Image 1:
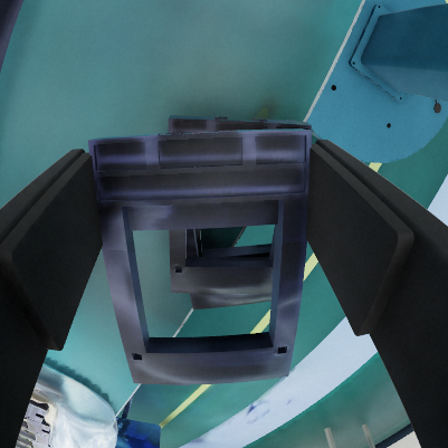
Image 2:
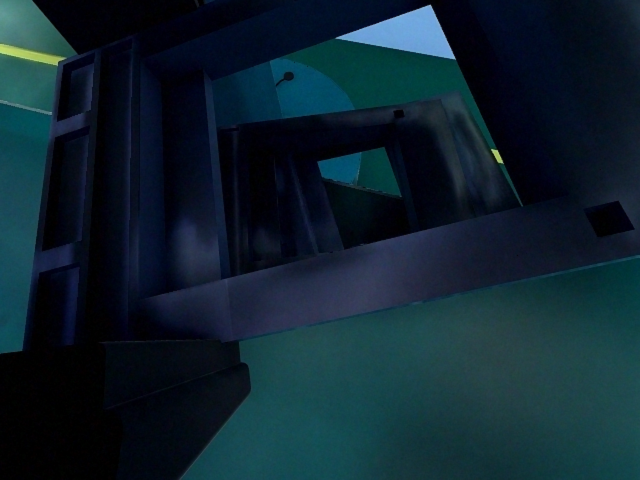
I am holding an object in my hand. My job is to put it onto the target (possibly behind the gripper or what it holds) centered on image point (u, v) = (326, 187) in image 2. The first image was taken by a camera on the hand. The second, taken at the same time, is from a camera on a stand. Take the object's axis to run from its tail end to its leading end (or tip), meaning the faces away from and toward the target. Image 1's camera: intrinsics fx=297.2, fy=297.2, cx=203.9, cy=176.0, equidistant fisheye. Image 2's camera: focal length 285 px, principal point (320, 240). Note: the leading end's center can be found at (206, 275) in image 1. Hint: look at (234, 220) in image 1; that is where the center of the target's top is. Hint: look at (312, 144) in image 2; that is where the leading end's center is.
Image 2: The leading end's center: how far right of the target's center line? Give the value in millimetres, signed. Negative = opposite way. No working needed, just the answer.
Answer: -2.2
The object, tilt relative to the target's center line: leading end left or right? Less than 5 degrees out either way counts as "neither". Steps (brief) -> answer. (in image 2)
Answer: Leading end at (312, 144)
10 mm back along its center line: (294, 96)
If it were straight, that would be at (307, 93)
The difference has a component of 13.7 px left
At about 8.3 px/mm, that's 13.7 / 8.3 = 1.7 mm
Its tail end leans asin(1.7 / 10) = 10° that way, so its leading end points right
Final answer: right
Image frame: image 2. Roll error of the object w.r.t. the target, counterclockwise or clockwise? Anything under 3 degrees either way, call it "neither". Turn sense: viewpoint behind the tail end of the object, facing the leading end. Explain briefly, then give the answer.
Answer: Across its leading end, its midline runs from (91, 211) to (597, 59)
Matched to the target, that would run from (92, 195) to (607, 76)
So it's rolled about 4° counterclockwise
Final answer: counterclockwise
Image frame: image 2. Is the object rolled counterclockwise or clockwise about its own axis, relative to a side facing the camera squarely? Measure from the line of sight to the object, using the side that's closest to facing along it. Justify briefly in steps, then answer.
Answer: Across its leading end, its midline runs from (91, 211) to (597, 59)
Square to the camera, that would run from (91, 238) to (577, 33)
So it's rolled about 7° clockwise
Final answer: clockwise
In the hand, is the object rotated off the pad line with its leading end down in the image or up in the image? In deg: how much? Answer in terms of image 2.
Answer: 0 degrees
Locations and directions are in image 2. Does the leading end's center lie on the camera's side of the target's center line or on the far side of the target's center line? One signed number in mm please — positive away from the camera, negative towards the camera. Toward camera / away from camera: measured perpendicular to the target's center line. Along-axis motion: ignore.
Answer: -12.2
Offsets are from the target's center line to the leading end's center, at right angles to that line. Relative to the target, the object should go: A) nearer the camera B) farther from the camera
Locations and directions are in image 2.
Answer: B
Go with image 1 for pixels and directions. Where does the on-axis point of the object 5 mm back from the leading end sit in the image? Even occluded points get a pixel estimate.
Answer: (206, 284)
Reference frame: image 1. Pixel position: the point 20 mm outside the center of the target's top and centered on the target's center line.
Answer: (240, 249)
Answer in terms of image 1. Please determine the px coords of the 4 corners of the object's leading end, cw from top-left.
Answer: (98, 137), (300, 128), (283, 361), (137, 368)
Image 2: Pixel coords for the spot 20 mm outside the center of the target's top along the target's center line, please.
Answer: (325, 145)
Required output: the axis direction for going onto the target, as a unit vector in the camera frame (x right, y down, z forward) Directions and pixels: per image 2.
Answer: [0.04, 0.30, 0.95]
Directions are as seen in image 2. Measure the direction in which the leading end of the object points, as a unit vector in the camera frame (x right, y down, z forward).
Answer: [0.20, 0.27, 0.94]
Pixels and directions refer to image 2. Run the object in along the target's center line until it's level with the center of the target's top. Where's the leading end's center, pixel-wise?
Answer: (321, 227)
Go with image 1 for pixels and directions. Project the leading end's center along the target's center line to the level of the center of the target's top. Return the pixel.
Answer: (204, 213)
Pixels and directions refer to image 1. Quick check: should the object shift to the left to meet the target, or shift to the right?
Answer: It should shift to the right.
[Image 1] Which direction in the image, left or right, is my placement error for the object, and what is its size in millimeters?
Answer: Left, 11.4 mm
